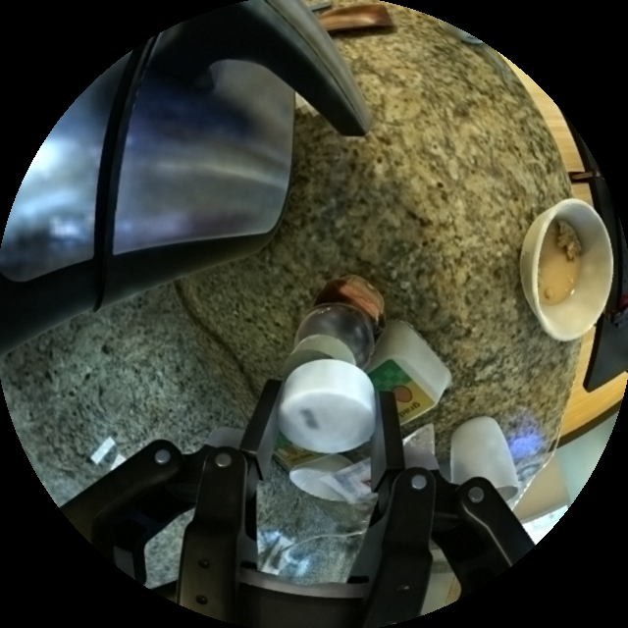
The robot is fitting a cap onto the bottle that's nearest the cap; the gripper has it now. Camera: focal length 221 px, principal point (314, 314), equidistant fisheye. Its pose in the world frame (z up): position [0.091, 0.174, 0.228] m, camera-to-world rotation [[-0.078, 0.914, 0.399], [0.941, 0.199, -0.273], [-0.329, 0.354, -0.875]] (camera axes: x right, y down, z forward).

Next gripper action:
Tilt the cap's rear end 12° left and 5° away from the camera, pivoting on its leading end. Move the cap 9 mm left and 3 mm away from the camera. Then guide it straight on.
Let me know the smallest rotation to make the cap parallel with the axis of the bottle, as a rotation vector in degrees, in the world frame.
[13, 2, 0]
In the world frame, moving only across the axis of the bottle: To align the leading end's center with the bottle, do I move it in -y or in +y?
-y
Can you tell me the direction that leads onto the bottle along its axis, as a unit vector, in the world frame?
[0.00, 0.00, -1.00]
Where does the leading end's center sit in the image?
(328, 396)
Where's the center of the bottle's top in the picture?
(315, 380)
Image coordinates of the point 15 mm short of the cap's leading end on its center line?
(326, 420)
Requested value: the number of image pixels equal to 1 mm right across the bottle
2.0
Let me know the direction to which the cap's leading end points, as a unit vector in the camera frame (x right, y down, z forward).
[0.11, -0.35, 0.93]
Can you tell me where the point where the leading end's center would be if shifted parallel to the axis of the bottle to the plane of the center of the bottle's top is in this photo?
(334, 383)
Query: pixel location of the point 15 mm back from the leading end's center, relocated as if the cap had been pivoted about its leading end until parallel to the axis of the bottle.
(318, 419)
